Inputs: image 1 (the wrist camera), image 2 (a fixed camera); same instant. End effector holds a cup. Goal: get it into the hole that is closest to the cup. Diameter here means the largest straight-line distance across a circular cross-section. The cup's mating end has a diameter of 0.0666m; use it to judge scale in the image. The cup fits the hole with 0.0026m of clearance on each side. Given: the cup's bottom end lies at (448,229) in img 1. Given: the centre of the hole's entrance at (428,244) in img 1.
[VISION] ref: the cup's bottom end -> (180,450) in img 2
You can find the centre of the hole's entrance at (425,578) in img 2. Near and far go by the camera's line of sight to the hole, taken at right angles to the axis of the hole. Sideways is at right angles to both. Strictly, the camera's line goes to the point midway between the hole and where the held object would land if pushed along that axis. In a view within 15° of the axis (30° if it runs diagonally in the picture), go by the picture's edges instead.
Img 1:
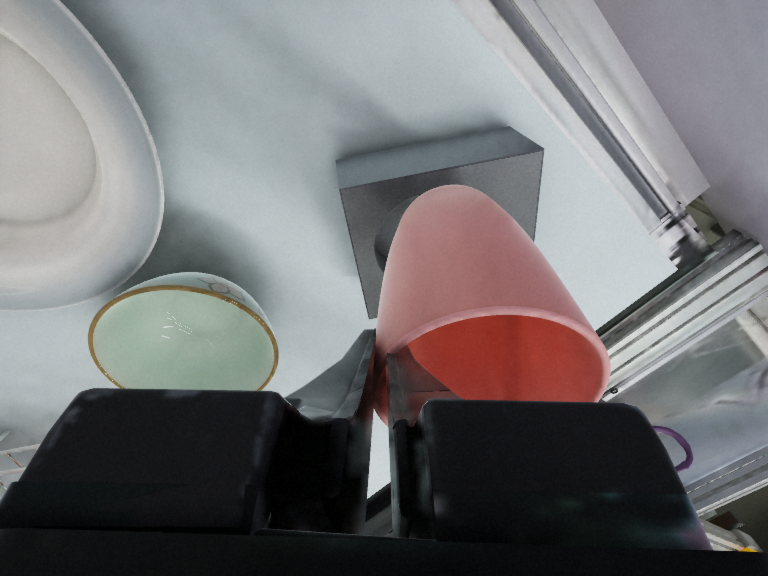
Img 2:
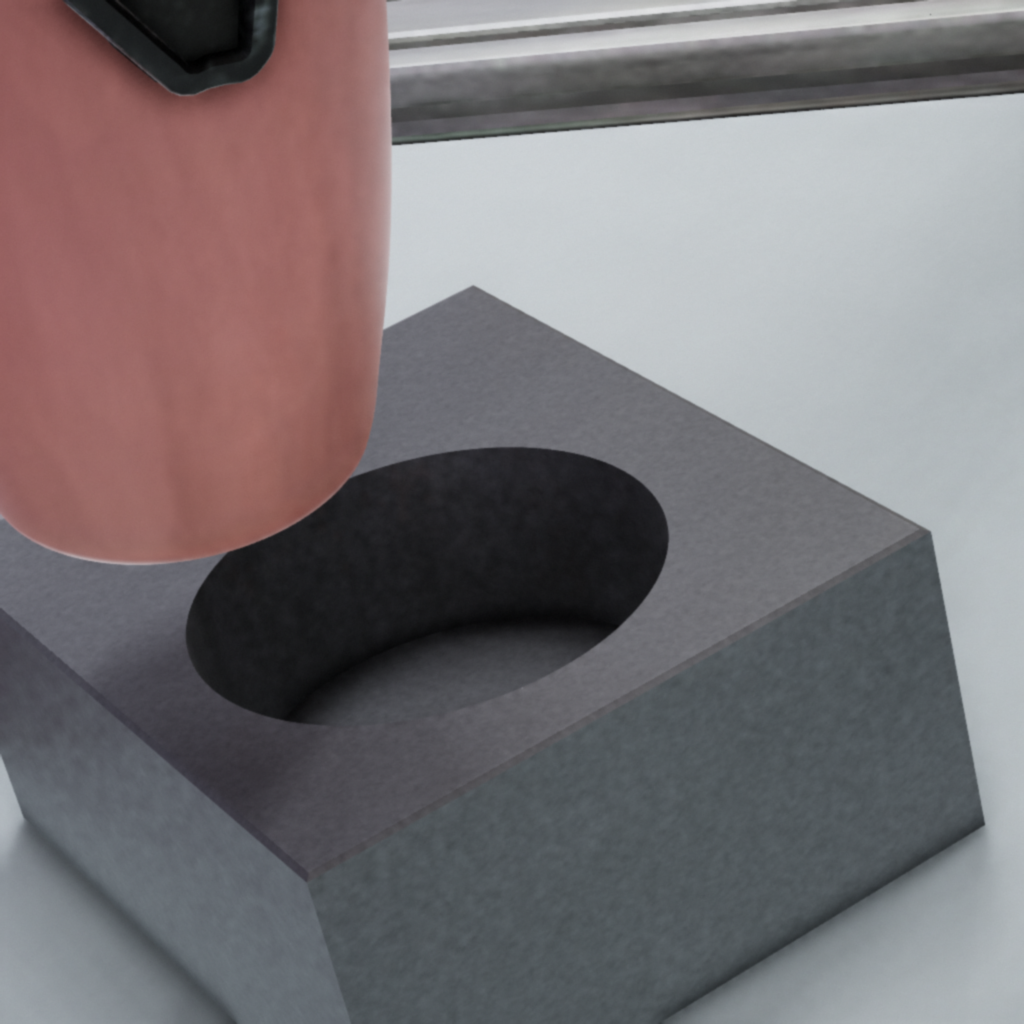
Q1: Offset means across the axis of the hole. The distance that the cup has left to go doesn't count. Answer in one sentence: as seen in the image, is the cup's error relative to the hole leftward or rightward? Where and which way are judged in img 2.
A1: Its error is leftward.
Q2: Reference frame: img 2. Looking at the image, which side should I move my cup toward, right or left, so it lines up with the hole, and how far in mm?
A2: Right, 28 mm
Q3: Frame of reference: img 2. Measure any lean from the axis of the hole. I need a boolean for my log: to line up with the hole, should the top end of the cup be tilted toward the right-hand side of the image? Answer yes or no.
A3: no
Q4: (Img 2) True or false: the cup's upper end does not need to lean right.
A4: true
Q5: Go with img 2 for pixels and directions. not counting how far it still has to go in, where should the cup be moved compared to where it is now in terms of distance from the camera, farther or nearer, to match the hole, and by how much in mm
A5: farther, 5 mm
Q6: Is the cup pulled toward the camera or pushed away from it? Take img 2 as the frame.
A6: pulled
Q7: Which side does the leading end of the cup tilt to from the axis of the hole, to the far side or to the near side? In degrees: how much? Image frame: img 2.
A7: 8° to the far side
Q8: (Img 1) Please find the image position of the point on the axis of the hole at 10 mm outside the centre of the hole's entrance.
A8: (431,252)
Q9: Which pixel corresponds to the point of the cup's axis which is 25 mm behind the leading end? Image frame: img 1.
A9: (454,256)
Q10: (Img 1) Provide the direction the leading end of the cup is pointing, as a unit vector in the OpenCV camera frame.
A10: [0.01, -0.64, 0.77]
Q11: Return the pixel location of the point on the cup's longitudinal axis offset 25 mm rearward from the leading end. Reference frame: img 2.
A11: (149,301)
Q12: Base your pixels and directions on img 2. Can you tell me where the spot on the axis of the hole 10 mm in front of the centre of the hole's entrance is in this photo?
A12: (409,520)
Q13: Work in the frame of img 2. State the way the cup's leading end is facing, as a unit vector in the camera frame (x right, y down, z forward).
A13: [0.10, 0.79, 0.61]
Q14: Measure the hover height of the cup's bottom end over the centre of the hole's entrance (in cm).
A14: 3.4
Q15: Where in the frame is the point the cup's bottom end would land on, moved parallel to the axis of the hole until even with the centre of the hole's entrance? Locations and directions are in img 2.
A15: (242,651)
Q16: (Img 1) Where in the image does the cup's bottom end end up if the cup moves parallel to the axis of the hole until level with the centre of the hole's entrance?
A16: (433,203)
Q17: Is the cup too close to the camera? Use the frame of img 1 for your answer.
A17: Yes.
